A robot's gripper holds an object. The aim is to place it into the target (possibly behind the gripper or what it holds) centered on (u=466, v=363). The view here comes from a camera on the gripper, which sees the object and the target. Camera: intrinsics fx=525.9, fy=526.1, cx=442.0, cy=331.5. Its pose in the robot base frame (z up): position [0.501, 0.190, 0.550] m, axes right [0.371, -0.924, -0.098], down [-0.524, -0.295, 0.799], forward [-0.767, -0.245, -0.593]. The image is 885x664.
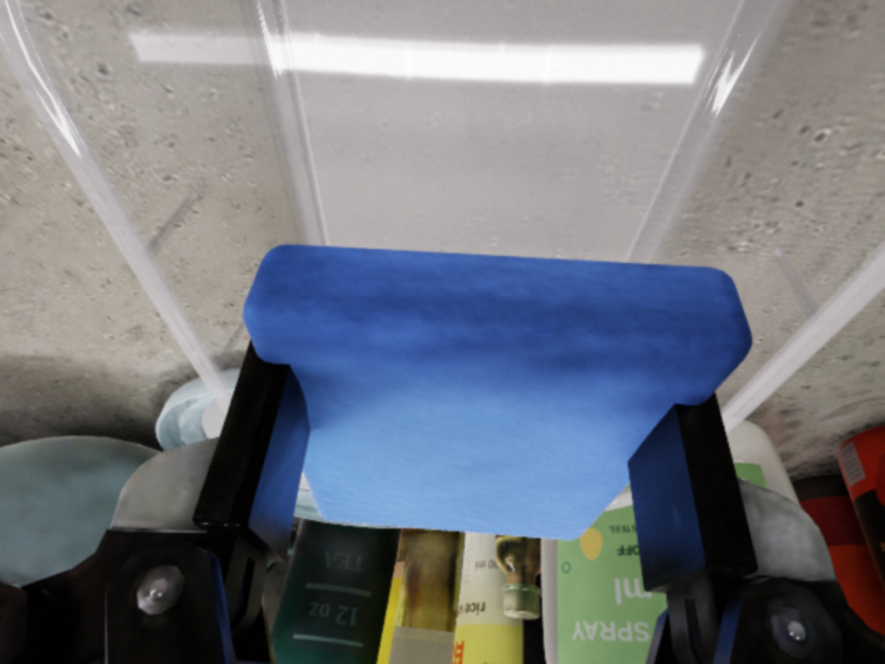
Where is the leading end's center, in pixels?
(466, 394)

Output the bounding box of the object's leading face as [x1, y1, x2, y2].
[266, 216, 724, 487]

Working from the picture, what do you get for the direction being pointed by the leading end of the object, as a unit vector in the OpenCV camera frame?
[0.08, -0.79, 0.61]

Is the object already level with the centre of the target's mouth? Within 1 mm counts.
no

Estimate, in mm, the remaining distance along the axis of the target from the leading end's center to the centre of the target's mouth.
3.8 mm

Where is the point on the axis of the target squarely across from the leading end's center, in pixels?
(465, 379)

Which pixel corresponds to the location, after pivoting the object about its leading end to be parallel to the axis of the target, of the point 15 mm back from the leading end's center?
(460, 460)

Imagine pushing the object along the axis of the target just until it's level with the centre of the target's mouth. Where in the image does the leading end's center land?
(467, 379)

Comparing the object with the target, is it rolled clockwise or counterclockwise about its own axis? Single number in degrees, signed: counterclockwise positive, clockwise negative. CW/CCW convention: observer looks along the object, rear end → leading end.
-1

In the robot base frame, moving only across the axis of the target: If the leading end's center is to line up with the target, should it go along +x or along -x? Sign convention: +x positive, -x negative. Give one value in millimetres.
5.6

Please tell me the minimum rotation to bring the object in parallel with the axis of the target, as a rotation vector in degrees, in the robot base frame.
[-1, -1, 0]

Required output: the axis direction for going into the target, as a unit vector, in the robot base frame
[0.00, 0.00, -1.00]

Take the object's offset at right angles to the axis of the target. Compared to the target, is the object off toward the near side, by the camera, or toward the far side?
Toward the far side, 6.2 mm.

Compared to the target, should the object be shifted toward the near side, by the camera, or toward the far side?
Toward the near side, 6.2 mm.

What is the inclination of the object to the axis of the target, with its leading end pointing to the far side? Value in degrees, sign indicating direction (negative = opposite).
1

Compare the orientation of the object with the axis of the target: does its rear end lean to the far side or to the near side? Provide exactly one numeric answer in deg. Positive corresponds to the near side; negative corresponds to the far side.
1

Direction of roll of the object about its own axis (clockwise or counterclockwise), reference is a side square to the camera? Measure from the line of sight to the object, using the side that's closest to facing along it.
clockwise

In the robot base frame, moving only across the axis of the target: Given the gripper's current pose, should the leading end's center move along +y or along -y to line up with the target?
+y

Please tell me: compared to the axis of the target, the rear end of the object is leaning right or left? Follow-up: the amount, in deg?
right, 1°

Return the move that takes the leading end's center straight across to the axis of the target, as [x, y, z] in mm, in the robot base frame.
[5.6, 2.7, 0.0]
